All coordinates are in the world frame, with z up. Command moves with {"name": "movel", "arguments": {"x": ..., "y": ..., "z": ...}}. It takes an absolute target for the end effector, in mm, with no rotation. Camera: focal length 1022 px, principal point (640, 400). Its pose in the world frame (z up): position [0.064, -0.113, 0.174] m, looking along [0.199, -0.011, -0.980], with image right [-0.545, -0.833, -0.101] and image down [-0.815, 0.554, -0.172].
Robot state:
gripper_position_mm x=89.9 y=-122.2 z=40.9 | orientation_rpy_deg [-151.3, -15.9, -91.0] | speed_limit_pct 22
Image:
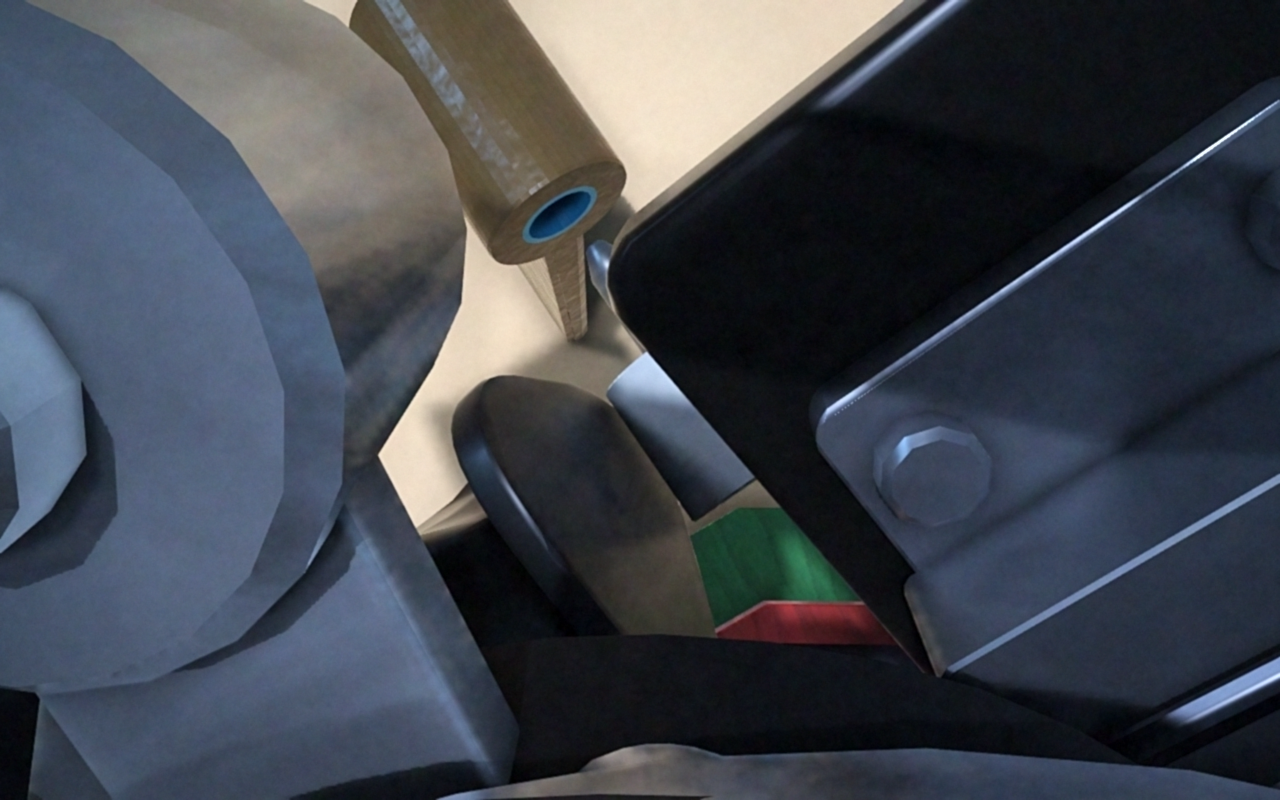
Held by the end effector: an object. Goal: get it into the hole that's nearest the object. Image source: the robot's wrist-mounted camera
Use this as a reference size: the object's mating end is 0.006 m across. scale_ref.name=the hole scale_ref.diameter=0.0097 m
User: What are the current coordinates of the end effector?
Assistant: x=89.9 y=-122.2 z=40.9
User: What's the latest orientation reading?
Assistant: [-151.3, -15.9, -91.0]
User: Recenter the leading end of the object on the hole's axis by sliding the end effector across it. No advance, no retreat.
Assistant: {"name": "movel", "arguments": {"x": 89.9, "y": -120.7, "z": 40.7}}
